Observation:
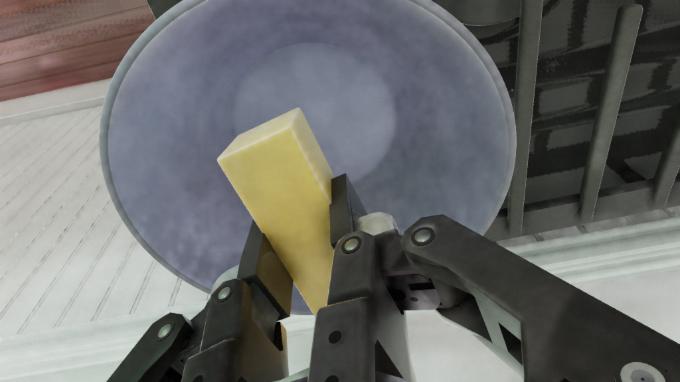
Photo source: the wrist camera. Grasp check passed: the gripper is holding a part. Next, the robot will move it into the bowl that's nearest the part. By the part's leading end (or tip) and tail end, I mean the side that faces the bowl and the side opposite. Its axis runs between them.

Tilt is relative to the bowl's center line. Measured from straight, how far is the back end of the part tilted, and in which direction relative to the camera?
13°, toward the camera

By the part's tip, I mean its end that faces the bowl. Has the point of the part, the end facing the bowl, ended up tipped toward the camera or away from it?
Away from it

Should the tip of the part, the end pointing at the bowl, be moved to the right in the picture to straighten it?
No
